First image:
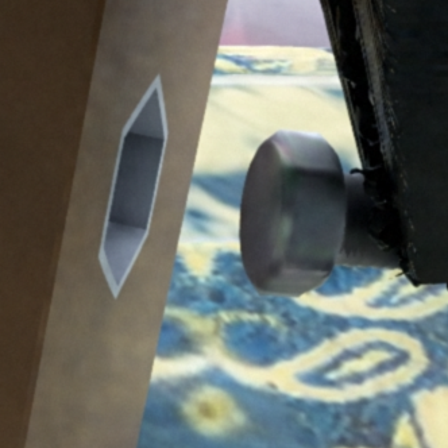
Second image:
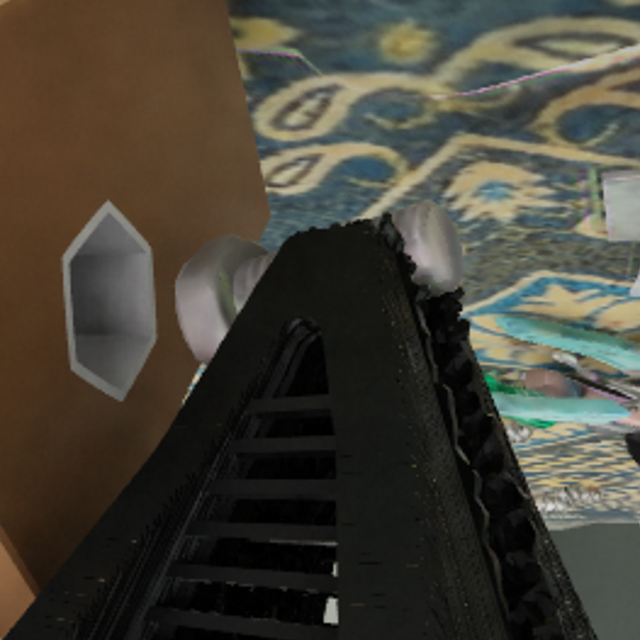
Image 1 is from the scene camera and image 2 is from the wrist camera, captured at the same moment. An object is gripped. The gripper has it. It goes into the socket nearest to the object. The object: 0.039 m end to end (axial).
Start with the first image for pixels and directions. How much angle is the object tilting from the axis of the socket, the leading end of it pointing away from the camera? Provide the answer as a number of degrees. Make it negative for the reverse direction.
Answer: -22
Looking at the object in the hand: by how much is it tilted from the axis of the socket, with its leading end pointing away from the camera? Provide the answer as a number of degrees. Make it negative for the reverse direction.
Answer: -22
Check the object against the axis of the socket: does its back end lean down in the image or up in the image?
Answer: up
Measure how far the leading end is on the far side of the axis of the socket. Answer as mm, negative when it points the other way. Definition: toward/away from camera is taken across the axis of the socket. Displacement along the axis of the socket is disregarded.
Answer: -1.7
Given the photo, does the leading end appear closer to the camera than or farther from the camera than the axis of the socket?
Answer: closer
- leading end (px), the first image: (258, 212)
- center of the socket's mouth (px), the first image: (136, 188)
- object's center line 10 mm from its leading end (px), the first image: (332, 218)
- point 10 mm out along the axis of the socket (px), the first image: (208, 204)
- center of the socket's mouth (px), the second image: (114, 302)
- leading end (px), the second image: (218, 313)
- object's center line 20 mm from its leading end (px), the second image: (327, 280)
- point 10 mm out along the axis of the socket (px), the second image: (174, 303)
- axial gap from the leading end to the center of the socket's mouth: 16.8 mm
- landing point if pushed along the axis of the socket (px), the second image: (117, 313)
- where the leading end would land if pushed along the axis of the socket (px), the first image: (134, 186)
